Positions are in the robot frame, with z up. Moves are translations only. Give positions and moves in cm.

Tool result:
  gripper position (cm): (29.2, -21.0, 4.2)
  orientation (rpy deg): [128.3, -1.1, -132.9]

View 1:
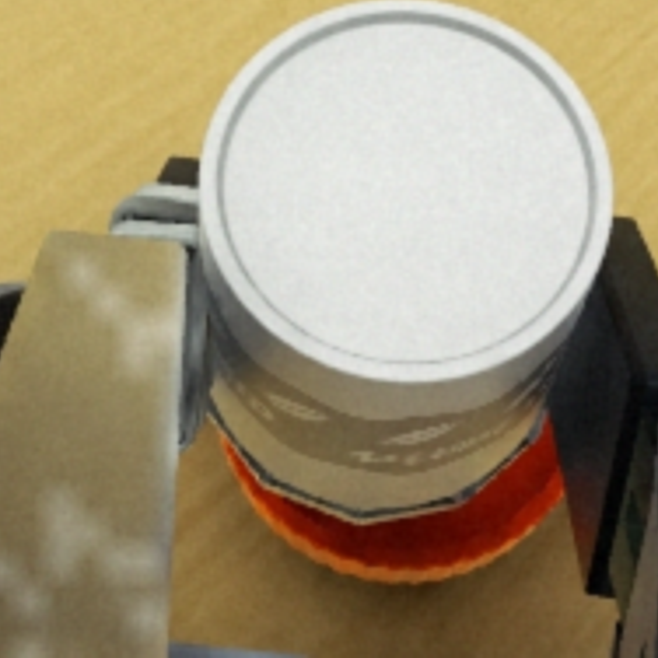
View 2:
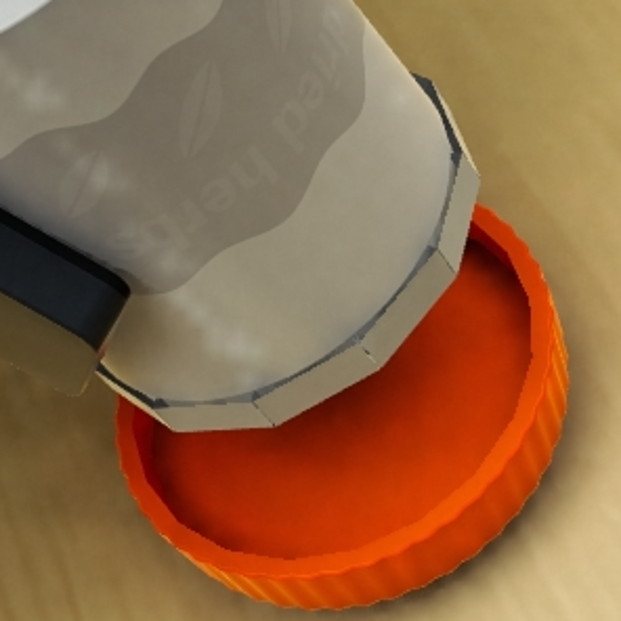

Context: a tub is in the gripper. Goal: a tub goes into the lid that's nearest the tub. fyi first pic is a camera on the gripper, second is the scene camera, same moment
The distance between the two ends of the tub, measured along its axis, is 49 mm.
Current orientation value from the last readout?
[128.3, -1.1, -132.9]
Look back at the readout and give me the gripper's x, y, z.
(29.2, -21.0, 4.2)
